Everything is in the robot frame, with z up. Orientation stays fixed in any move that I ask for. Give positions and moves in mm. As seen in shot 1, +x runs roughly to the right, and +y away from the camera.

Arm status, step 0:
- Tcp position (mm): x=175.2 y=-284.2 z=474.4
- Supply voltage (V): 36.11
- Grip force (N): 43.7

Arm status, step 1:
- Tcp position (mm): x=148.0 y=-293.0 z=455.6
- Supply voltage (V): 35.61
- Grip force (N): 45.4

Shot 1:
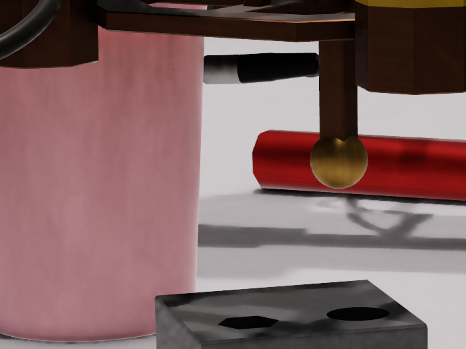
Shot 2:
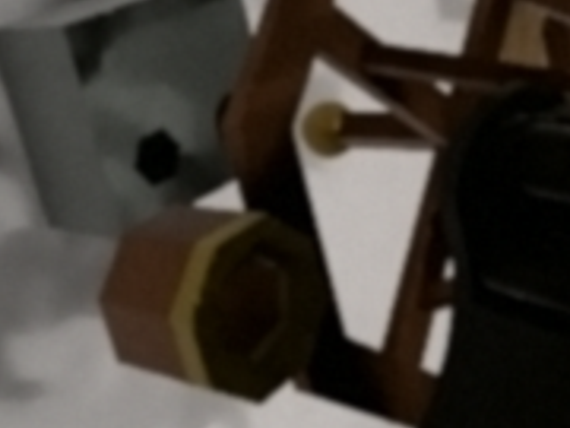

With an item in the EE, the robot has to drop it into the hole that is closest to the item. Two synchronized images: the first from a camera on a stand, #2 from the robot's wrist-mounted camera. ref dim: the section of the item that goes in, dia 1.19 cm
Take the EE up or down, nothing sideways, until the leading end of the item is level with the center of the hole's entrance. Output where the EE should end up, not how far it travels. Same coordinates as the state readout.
x=148.0 y=-293.0 z=428.7
